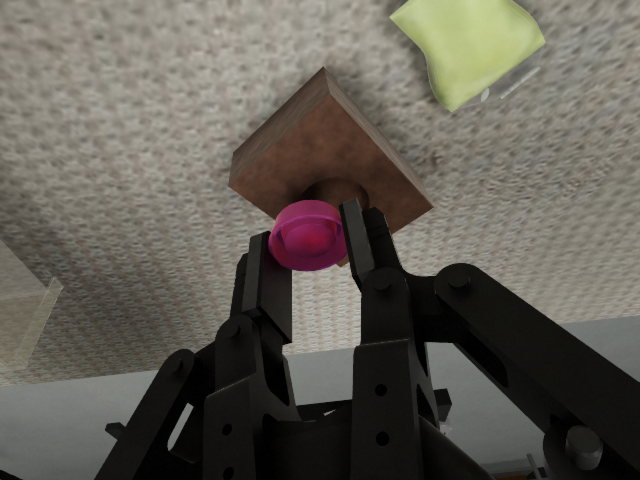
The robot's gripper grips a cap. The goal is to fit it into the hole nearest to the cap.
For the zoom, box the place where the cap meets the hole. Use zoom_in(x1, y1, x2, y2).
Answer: zoom_in(160, 70, 410, 320)
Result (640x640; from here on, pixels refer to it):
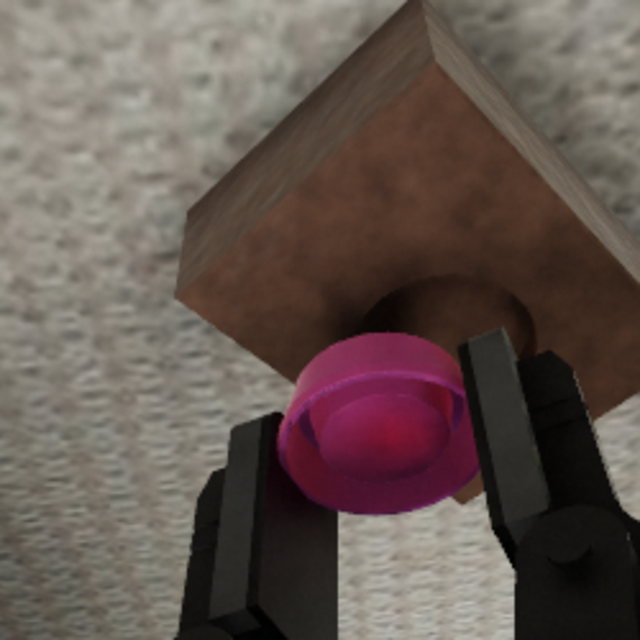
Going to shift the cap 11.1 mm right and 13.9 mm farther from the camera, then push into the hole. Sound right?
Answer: No. Swing the cap's tail end 4 degrees closer to the camera, pivoting on its leading end. Then make that move, and slide it straight in.
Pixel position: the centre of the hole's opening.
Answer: (444, 353)
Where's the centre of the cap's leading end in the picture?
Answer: (379, 396)
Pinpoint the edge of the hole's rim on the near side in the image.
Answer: (436, 276)
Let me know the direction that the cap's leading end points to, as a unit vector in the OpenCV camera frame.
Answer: [-0.11, -0.73, 0.67]
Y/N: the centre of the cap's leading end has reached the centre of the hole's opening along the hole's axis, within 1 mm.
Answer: no
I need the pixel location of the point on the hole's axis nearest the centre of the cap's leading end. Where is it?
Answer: (461, 452)
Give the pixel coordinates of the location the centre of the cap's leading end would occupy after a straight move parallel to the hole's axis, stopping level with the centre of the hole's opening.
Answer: (370, 297)
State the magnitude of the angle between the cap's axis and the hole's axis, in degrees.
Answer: 4 degrees
